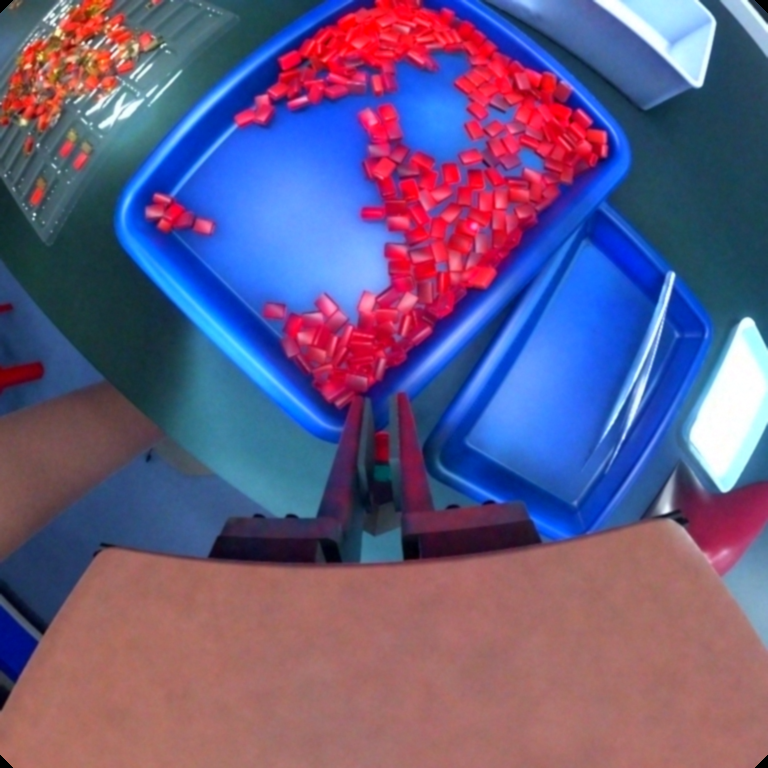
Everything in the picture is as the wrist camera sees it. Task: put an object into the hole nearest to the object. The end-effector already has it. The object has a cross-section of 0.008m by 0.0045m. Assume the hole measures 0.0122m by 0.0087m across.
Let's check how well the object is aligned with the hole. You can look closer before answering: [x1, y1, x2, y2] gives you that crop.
[330, 410, 430, 510]
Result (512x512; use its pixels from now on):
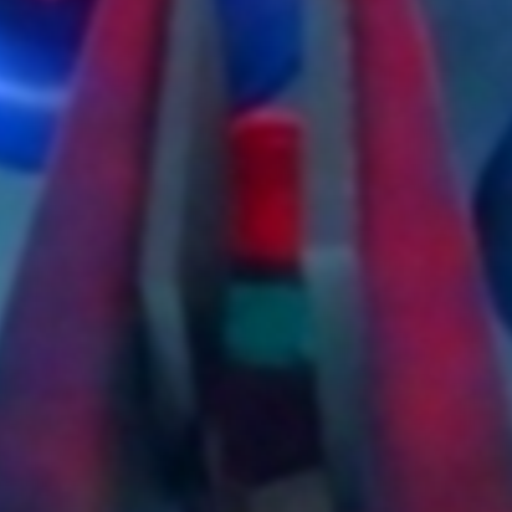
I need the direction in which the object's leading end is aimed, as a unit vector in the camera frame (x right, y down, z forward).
[-0.10, 0.94, 0.32]
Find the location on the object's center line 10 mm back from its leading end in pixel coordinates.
(282, 138)
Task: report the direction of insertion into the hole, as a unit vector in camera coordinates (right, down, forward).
[-0.11, 0.88, 0.47]
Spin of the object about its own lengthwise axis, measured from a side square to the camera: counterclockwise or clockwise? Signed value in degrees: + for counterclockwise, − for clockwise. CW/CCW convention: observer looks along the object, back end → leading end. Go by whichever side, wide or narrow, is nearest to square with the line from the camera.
+2
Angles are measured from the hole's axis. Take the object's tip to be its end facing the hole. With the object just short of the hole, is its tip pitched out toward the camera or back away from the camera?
Out toward the camera
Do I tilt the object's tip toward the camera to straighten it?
No.
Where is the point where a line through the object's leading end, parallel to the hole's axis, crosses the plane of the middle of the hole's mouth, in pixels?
(260, 322)
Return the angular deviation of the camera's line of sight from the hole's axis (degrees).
48
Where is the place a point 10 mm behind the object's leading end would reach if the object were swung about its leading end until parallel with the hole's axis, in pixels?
(284, 149)
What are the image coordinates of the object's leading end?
(271, 245)
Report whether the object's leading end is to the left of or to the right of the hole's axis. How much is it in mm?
0.4 mm right
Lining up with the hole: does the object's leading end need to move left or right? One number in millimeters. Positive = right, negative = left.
-0.4
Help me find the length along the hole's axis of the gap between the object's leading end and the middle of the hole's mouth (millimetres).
8.5
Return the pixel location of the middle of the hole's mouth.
(255, 323)
